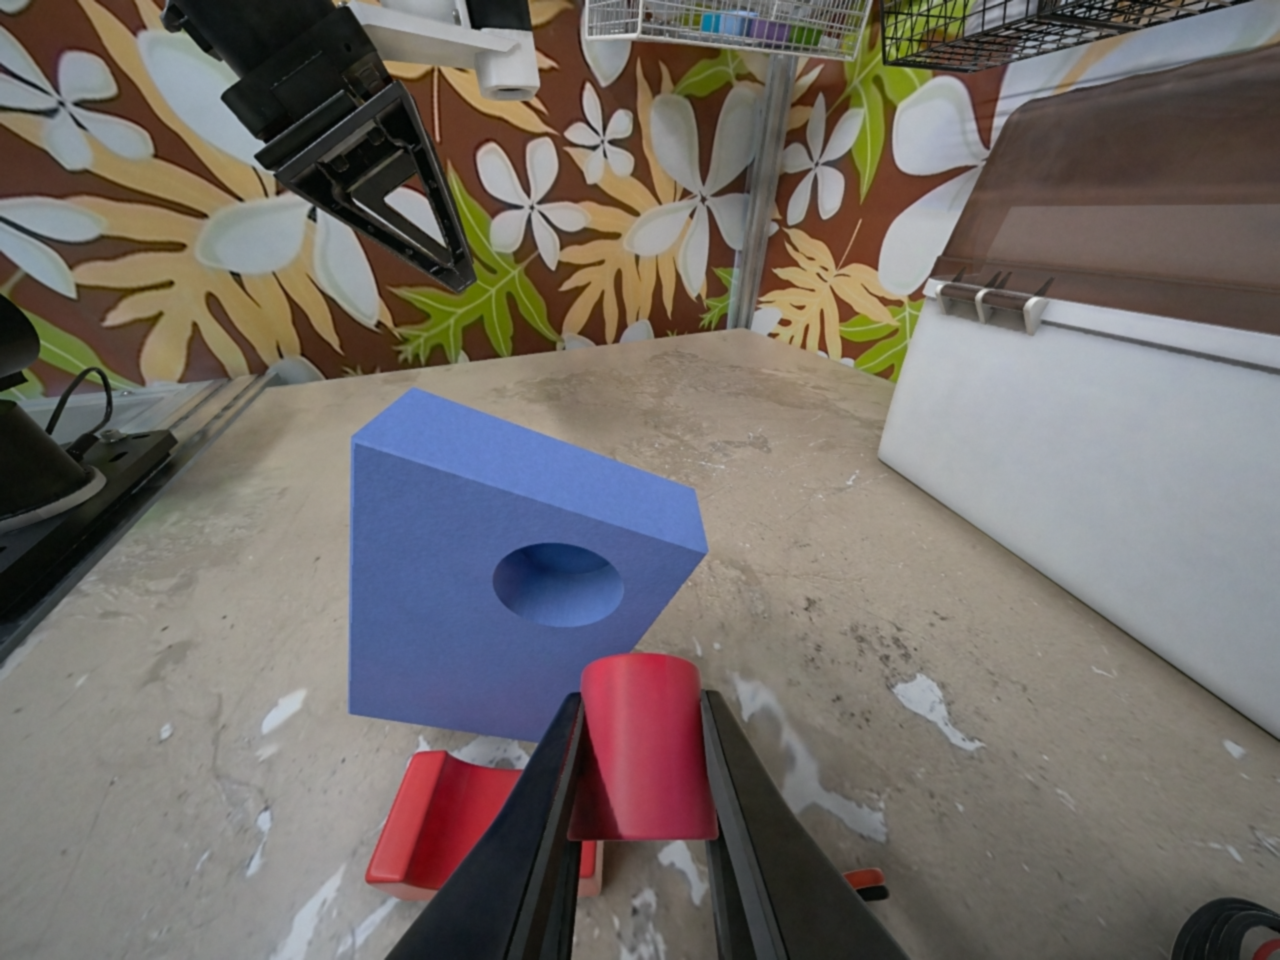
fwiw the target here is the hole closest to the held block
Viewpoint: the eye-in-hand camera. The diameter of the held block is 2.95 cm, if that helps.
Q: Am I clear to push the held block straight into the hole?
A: Not yet. Swing the held block's back end 11 deg to the near side, pivoting on its leading end. Move the held block 22 mm left and 16 mm to the near side. Then push it straight in.
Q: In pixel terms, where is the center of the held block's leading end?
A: [641, 672]
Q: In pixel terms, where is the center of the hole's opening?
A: [559, 589]
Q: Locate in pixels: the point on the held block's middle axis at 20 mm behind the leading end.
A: [642, 773]
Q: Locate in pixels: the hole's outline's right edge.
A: [623, 592]
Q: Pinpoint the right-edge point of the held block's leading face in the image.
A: [699, 674]
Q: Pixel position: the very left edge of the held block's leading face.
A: [581, 671]
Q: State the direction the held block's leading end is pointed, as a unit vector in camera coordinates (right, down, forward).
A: [-0.01, -0.72, 0.69]
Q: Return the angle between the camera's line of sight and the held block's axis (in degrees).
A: 73
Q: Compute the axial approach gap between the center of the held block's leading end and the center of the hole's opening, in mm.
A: 11
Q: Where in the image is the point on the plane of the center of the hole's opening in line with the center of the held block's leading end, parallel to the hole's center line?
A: [640, 631]
